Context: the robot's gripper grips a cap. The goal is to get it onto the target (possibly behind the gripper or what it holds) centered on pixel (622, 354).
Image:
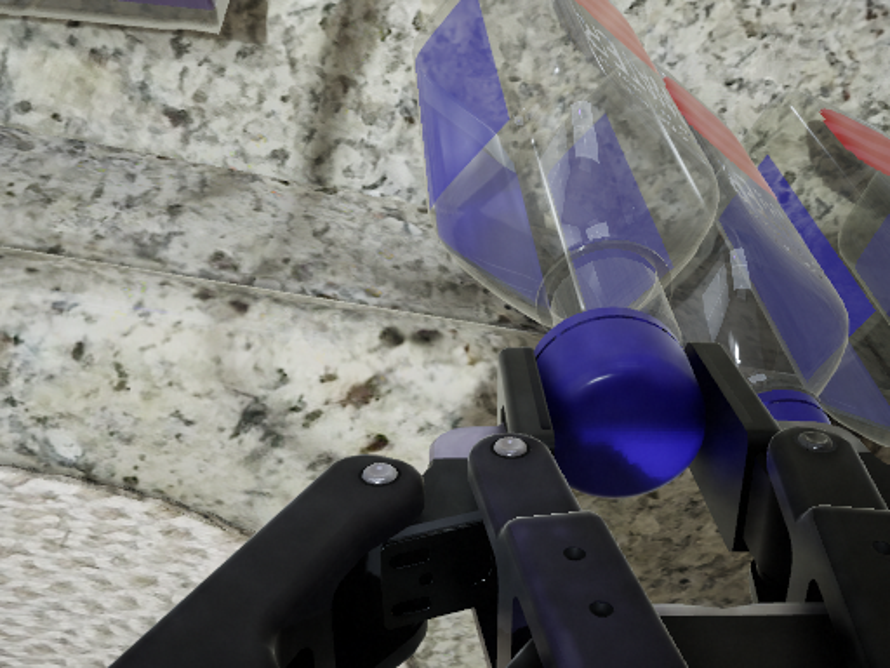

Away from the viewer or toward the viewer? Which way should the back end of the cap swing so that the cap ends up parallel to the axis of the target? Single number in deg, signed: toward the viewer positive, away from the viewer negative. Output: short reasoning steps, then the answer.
If it were straight, the cap would be seen about 46° from end-on
It's seen about 34° from end-on
Its back end leans 46 - 34 = 12° toward the viewer, so its leading end points away from the viewer
Answer: -12
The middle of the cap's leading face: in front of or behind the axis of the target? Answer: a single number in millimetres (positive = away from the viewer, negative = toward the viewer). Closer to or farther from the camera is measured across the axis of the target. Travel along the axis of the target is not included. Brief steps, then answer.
Leading end at (604, 377), target at (622, 354)
Gap along the axis ≈ 17.0 mm
Pushed straight on, it lands at (588, 320)
Its miss has a component of 42.2 px toward the viewer
Scale that way ≈ 3.46 px/mm
Offset = 42.2 / 3.46 = 12.2 mm
Answer: -12.2
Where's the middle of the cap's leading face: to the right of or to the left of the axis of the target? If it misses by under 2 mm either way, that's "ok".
Left
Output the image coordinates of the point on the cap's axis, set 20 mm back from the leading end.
(624, 439)
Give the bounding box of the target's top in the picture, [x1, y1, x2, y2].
[563, 307, 682, 396]
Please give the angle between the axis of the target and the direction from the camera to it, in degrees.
45 deg
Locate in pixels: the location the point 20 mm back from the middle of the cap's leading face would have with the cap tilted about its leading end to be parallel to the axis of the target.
(628, 455)
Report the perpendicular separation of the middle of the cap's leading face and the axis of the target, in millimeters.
13.1 mm
